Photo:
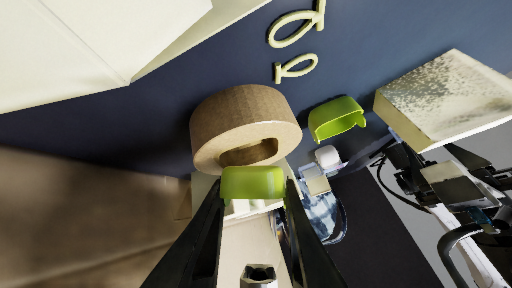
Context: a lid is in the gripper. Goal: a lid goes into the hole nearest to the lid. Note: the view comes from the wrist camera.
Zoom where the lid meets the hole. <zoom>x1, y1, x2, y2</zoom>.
<zoom>160, 110, 300, 250</zoom>
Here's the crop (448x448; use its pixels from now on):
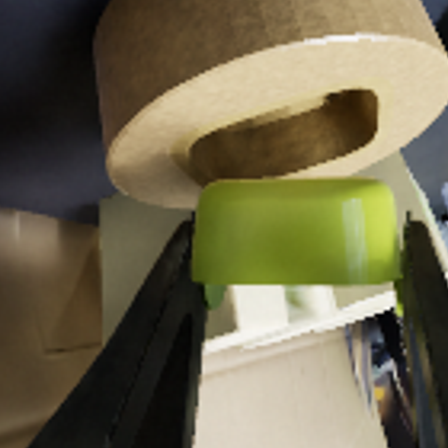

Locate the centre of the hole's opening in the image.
[291, 144]

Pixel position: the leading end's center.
[300, 178]

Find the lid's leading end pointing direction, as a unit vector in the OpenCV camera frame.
[-0.02, -0.98, 0.17]

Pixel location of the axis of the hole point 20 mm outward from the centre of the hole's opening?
[313, 218]

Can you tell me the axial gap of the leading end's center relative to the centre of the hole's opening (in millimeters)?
10.5 mm

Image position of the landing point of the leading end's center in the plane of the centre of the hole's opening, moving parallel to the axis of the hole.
[289, 140]

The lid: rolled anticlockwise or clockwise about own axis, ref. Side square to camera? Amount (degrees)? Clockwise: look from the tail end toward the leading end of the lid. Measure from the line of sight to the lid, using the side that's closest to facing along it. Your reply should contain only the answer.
anticlockwise, 13°

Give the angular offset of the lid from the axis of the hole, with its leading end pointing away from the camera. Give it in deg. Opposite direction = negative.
-16

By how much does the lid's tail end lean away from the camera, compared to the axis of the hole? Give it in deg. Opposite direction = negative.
16

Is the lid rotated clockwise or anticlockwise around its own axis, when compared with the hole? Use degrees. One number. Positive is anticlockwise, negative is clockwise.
8

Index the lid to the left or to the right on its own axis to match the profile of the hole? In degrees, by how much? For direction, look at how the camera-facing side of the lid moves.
right, 8°

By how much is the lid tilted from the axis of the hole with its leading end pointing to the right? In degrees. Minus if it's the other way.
16

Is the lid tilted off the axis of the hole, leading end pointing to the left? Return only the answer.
no

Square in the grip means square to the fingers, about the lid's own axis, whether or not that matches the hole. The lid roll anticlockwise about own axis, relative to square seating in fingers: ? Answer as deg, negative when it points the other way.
7
